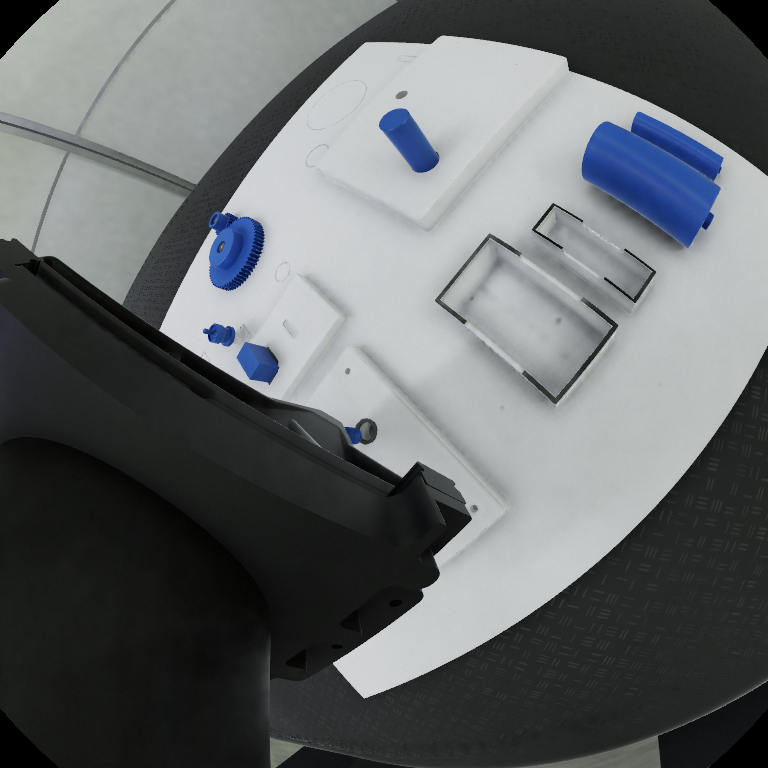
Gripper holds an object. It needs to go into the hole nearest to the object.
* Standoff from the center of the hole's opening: 3 mm
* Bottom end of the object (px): [354, 436]
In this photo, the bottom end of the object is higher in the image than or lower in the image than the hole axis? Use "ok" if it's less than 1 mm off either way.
Lower
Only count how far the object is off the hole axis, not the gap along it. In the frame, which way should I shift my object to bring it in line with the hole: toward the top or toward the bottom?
top
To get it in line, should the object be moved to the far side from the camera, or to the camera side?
To the camera side, 4 mm.
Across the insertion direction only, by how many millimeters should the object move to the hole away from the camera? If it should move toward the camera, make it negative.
-4 mm
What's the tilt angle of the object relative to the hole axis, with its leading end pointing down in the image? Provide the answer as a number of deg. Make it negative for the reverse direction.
2.6
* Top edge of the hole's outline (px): [365, 422]
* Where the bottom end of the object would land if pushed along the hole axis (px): [358, 435]
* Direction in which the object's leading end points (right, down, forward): [0.47, 0.15, 0.87]
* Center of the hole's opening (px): [365, 431]
